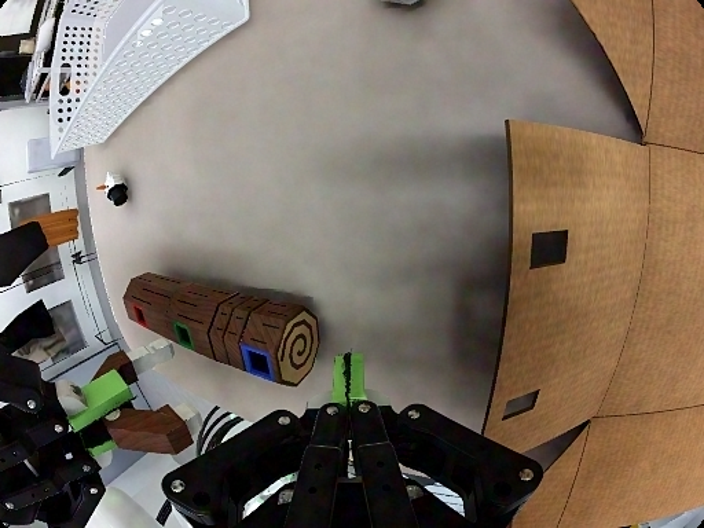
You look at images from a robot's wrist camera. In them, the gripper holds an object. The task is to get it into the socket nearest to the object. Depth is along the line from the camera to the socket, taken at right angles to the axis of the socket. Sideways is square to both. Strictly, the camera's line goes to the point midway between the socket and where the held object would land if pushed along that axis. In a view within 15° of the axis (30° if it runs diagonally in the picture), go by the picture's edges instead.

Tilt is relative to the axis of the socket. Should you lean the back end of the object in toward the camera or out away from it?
toward

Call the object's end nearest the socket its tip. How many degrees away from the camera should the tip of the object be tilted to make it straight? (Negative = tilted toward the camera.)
6°

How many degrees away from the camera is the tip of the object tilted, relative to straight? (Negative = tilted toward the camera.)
-6°

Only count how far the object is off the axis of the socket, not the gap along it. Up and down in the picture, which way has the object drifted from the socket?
Down

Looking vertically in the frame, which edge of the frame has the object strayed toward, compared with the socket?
The bottom edge

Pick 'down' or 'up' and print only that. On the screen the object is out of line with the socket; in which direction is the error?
down

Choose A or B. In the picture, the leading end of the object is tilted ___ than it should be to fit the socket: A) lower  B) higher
A

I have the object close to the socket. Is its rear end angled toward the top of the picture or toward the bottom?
Top

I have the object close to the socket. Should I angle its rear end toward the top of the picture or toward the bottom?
Bottom
